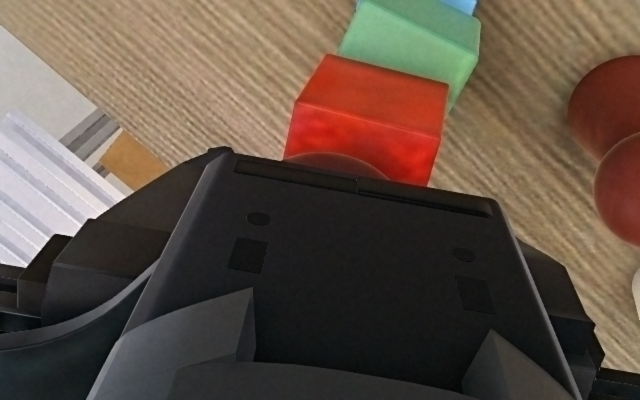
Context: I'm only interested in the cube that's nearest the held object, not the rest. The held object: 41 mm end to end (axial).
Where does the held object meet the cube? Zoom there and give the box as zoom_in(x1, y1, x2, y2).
zoom_in(160, 70, 480, 390)
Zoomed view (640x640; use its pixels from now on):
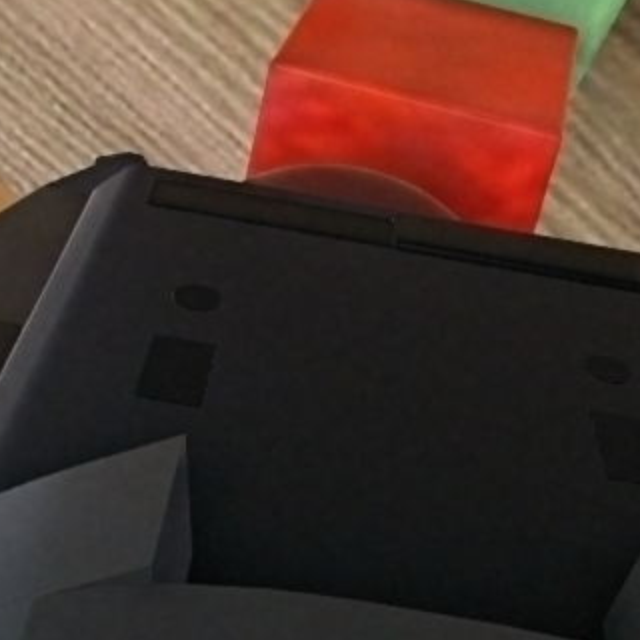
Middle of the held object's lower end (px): (336, 273)
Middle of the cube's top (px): (383, 229)
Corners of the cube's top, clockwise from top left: (268, 53), (572, 139), (487, 390), (215, 308)
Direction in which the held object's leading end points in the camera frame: [0.12, -0.70, 0.70]
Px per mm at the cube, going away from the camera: 8.7
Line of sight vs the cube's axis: 30.0°
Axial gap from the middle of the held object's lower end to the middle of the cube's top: 9.3 mm
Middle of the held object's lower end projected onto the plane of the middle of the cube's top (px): (354, 227)
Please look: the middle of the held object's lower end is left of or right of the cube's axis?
Left
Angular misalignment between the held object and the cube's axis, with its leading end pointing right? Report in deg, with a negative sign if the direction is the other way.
-8.8
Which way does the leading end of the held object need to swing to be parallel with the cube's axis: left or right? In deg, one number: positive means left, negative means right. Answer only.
-8.8
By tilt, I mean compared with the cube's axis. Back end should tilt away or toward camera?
toward
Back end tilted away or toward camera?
away
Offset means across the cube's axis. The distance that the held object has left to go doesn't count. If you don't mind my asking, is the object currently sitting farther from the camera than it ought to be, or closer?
farther
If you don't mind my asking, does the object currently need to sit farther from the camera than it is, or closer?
closer
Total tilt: 15.9°
